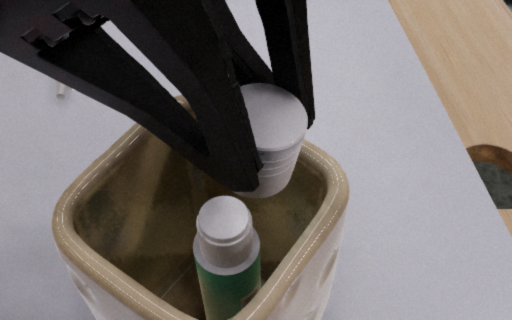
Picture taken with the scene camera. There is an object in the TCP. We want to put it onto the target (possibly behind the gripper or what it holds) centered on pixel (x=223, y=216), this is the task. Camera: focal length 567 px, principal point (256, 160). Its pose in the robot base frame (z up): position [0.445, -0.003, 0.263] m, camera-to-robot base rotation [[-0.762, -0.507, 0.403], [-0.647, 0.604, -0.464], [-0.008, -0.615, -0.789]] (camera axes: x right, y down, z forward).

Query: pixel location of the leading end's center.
(253, 165)
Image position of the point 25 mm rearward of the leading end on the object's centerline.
(264, 114)
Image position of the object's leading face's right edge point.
(291, 166)
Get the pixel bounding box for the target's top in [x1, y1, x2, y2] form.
[197, 195, 249, 239]
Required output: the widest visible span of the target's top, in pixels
52 px
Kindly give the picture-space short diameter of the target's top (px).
44 px
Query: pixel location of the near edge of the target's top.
(224, 239)
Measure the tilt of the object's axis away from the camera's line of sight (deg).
36 deg
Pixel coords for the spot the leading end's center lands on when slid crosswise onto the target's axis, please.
(220, 182)
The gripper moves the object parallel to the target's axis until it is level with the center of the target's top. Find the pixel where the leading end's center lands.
(254, 200)
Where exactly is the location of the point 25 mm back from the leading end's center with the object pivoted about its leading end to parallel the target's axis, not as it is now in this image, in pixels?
(252, 112)
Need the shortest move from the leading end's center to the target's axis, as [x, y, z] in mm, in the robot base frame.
[3.7, 11.6, 0.0]
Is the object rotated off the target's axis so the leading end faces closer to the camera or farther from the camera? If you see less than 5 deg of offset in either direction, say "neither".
neither
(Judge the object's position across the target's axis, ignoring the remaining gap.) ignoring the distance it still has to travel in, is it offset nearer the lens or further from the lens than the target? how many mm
further from the lens, 6 mm
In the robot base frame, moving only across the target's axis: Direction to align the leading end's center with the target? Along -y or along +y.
+y
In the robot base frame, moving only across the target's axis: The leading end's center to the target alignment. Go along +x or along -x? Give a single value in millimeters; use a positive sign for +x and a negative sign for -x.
+4
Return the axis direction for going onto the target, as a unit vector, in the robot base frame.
[0.00, 0.00, -1.00]
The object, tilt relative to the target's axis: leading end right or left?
left
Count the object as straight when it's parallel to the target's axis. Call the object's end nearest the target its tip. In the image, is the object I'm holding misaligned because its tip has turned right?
No
